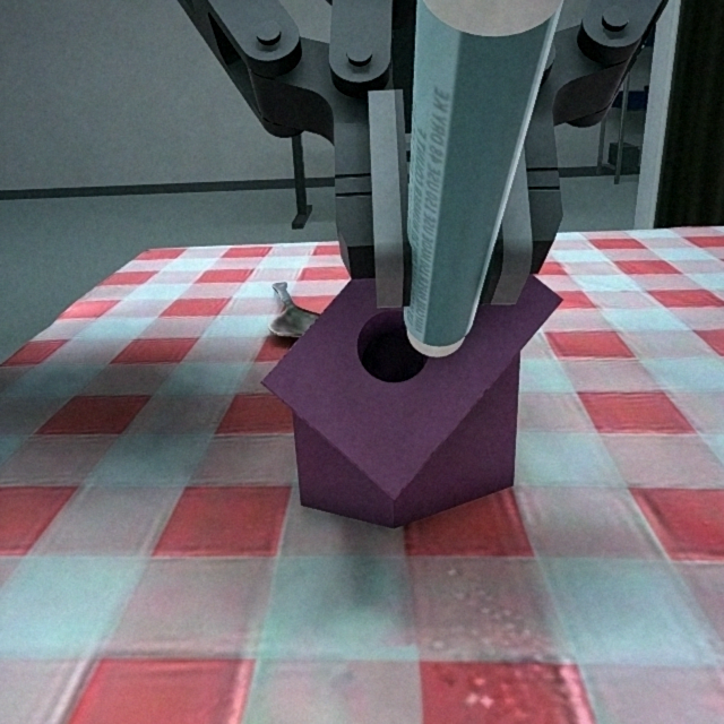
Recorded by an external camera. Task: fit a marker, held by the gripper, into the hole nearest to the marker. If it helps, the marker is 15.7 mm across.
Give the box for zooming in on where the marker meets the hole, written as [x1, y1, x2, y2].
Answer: [340, 220, 590, 470]
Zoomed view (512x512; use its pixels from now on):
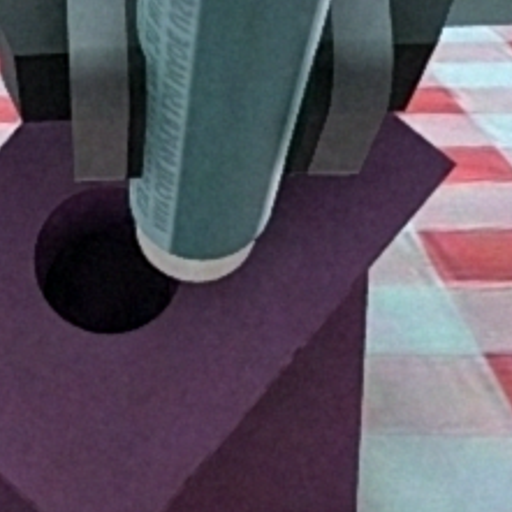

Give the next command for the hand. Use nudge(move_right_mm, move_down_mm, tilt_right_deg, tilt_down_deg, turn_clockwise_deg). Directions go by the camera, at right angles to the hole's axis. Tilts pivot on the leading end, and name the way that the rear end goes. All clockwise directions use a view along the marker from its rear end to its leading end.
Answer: nudge(-10.1, 2.5, 0, 13, 0)

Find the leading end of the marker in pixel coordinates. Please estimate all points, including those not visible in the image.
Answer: [195, 229]

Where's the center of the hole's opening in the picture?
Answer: [108, 259]

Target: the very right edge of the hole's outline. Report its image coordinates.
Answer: [184, 259]

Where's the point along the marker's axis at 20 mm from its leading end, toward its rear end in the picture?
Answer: [207, 155]

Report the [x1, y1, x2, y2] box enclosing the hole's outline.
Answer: [33, 185, 184, 334]

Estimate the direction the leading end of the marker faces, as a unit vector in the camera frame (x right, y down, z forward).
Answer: [0.04, 0.35, 0.94]

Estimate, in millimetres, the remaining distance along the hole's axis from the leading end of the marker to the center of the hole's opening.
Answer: Can't tell exactly from nearly end-on: roughly 0 to 11 mm. A look from the side would settle it.

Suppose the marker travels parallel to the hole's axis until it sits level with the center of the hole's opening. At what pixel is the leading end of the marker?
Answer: [191, 239]
